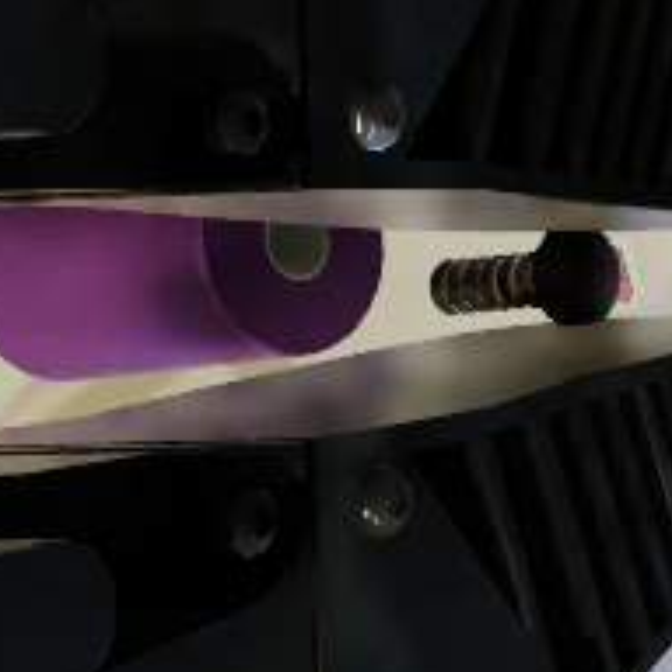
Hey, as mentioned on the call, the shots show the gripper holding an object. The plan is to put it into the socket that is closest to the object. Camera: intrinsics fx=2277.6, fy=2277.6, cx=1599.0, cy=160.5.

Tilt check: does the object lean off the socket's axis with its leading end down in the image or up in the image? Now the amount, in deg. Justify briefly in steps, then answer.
Leading end at (431, 289)
10 mm back along its center line: (534, 279)
If it were straight, that would be at (539, 276)
The difference has a component of 1.9 px down in the image
At about 12.63 px/mm, that's 1.9 / 12.63 = 0.2 mm
Its back end leans asin(0.2 / 10) = 1° that way, so its leading end points up in the image
Answer: 1 degree up
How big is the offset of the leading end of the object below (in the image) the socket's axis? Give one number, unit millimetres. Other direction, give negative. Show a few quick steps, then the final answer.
Leading end at (431, 289), socket at (297, 239)
Gap along the axis ≈ 12.3 mm
Pushed straight in, it lands at (302, 304)
Its miss has a component of 65.0 px down in the image
Scale that way ≈ 12.27 px/mm
Offset = 65.0 / 12.27 = 5.3 mm
Answer: +5.3
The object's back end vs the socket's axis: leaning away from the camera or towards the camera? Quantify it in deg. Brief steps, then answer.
Leading end at (431, 289)
10 mm back along its center line: (534, 279)
If it were straight, that would be at (539, 276)
The difference has a component of 4.9 px towards the camera
At about 8.58 px/mm, that's 4.9 / 8.58 = 0.6 mm
Its back end leans asin(0.6 / 10) = 3° that way, so its leading end points away from the camera
Answer: 3 degrees towards
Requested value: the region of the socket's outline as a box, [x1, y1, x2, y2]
[267, 202, 326, 275]
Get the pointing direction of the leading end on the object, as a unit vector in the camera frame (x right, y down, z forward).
[-0.96, 0.09, 0.28]
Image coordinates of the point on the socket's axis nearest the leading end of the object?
(426, 223)
